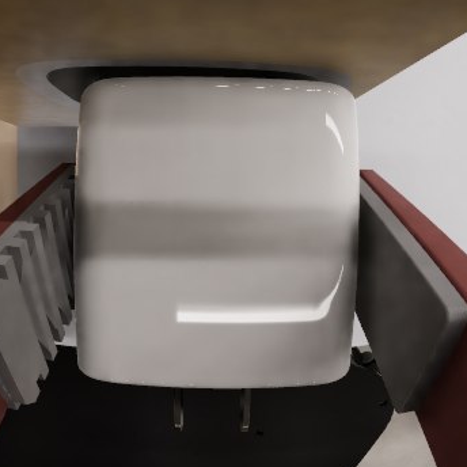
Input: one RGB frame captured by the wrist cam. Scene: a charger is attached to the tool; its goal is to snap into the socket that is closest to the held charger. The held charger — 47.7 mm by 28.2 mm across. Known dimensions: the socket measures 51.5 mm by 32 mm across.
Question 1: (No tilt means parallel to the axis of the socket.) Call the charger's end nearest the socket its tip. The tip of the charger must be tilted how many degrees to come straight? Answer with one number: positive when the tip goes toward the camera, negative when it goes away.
+2.8°
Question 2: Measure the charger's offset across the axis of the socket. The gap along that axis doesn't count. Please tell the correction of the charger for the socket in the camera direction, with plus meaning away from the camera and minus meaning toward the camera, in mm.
+5.6 mm
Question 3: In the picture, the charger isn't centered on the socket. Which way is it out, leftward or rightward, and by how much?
Rightward, 6.8 mm
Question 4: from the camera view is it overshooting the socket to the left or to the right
to the right
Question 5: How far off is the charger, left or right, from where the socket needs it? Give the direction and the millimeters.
6.8 mm right
